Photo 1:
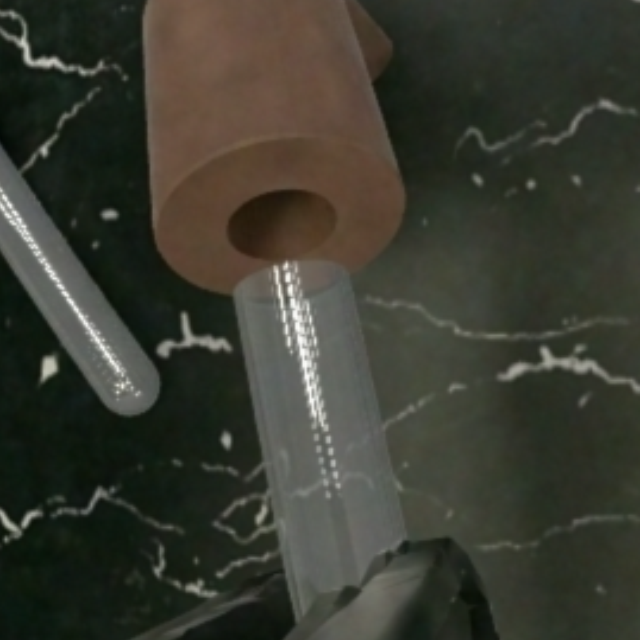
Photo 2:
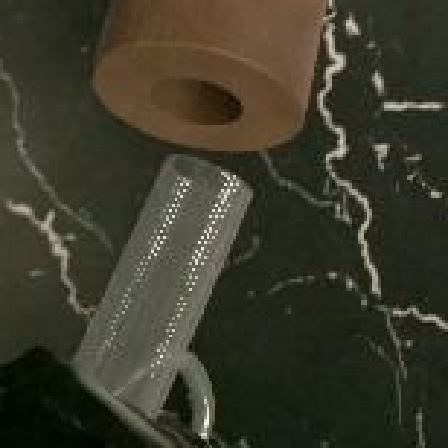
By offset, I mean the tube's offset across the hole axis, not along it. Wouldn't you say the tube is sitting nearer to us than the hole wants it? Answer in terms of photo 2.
Yes

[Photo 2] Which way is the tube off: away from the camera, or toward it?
toward

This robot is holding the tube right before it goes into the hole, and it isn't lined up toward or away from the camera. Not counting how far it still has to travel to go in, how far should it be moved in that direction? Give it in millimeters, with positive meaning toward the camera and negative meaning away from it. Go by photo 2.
-2.3 mm

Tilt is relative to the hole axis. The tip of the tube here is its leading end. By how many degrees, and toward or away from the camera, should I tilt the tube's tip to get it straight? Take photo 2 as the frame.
7 degrees, away from the camera.

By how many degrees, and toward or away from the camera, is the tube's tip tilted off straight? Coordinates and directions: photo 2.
7 degrees, toward the camera.

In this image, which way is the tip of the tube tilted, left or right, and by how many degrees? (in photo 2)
Right, 11 degrees

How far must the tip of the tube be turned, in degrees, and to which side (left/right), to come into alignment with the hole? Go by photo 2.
11 degrees, left

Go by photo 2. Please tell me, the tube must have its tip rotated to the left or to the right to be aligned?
To the left.

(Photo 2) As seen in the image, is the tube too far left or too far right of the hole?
Too far right

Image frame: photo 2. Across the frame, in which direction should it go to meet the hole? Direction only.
left
